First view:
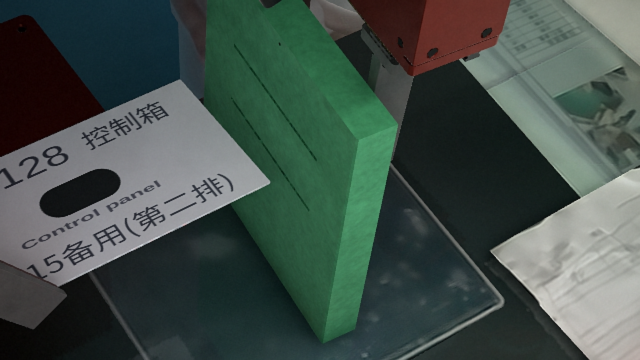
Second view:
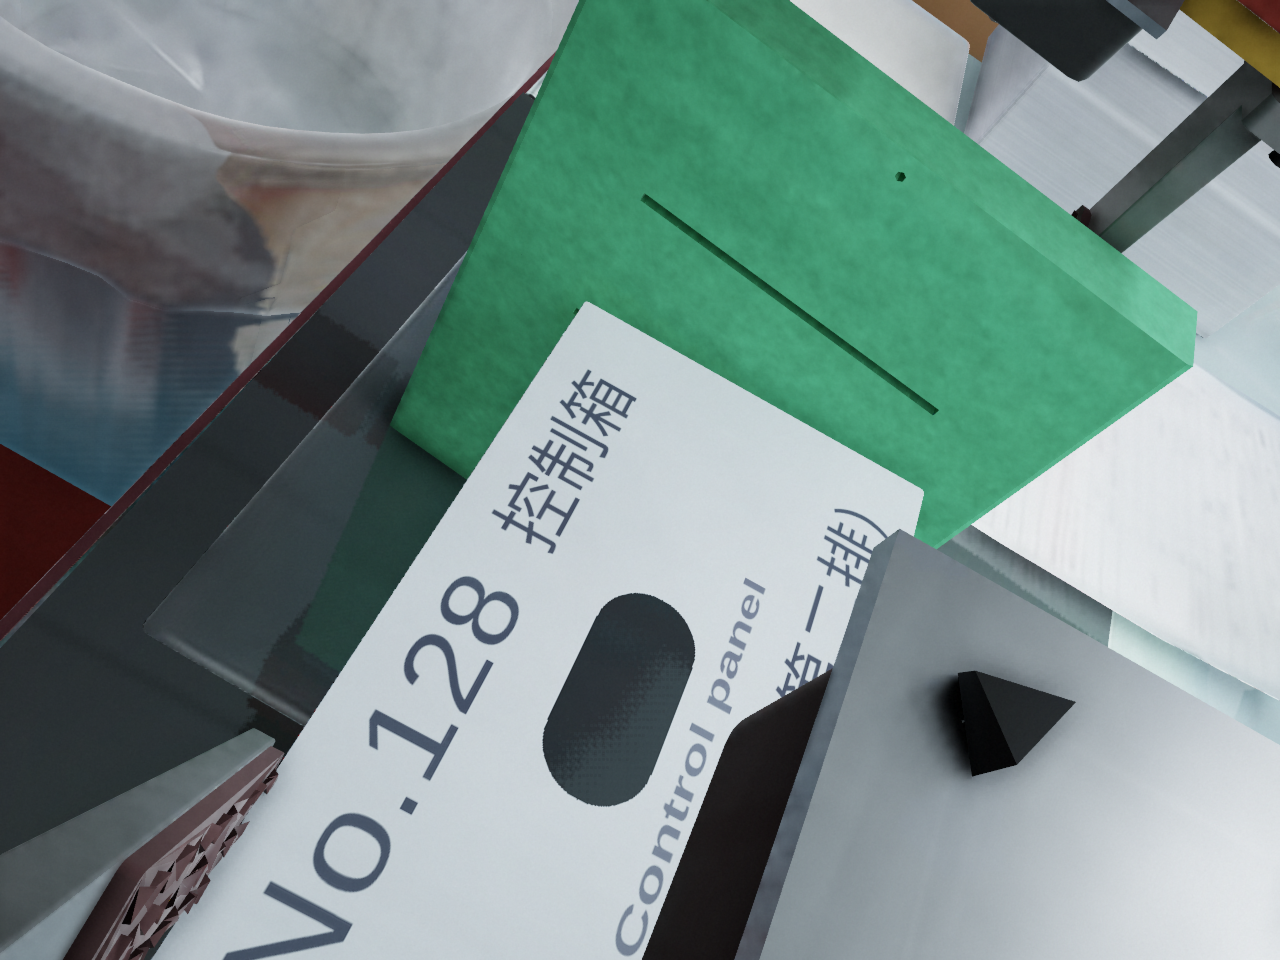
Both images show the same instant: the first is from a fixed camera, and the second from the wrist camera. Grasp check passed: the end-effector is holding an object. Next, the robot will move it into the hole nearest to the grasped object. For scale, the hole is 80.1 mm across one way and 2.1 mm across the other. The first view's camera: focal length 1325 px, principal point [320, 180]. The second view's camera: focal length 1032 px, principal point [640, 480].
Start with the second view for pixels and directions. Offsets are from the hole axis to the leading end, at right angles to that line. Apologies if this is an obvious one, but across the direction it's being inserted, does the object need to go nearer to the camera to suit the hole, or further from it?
nearer
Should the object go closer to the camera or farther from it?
Closer
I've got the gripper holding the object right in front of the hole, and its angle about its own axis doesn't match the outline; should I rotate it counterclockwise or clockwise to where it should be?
Rotate it 5° clockwise.
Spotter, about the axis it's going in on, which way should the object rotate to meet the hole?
Clockwise
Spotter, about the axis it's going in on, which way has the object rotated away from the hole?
Counterclockwise
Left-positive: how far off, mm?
-3 mm
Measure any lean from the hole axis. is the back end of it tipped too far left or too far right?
right
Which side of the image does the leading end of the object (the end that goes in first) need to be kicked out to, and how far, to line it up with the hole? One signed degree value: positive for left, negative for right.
-4°
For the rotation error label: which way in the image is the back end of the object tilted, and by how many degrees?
Right, 4°
